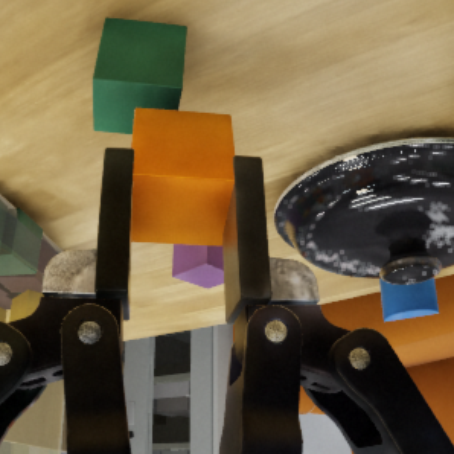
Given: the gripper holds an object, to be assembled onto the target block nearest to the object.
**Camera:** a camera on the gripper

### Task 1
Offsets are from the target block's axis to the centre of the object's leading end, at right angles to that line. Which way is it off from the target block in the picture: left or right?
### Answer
Right

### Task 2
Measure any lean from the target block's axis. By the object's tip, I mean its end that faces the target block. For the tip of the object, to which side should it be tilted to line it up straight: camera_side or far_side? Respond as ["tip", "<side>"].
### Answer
["tip", "camera_side"]

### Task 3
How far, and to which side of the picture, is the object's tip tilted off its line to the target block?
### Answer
1.8° to the left

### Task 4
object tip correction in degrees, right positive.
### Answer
1.8
